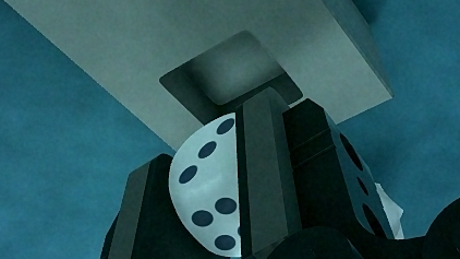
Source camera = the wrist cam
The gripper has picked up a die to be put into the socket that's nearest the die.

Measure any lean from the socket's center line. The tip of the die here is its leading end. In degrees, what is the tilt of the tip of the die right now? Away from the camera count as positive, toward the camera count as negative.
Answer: +12°

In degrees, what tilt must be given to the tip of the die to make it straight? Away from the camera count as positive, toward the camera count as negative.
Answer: -12°
